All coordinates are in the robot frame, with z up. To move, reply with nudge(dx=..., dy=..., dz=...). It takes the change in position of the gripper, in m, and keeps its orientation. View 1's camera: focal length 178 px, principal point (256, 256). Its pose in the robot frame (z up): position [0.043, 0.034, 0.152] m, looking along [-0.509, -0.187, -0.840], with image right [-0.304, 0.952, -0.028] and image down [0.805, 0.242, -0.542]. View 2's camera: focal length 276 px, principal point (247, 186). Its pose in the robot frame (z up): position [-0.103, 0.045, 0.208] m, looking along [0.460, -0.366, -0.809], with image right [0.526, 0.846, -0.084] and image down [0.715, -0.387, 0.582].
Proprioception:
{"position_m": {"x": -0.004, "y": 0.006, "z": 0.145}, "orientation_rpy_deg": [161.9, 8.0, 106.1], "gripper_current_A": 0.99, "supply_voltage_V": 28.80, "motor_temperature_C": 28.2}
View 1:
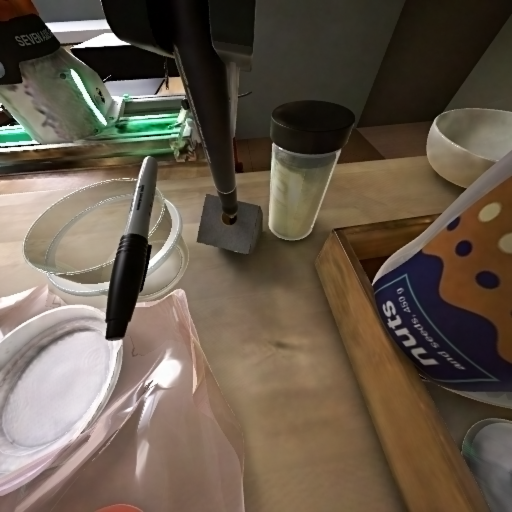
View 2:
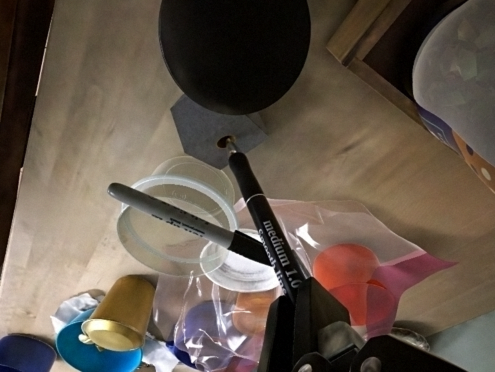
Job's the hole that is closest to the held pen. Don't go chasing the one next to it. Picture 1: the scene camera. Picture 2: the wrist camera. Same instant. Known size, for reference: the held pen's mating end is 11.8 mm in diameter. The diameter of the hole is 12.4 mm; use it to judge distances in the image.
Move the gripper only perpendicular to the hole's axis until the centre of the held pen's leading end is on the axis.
nudge(dx=0.001, dy=-0.002, dz=-0.001)
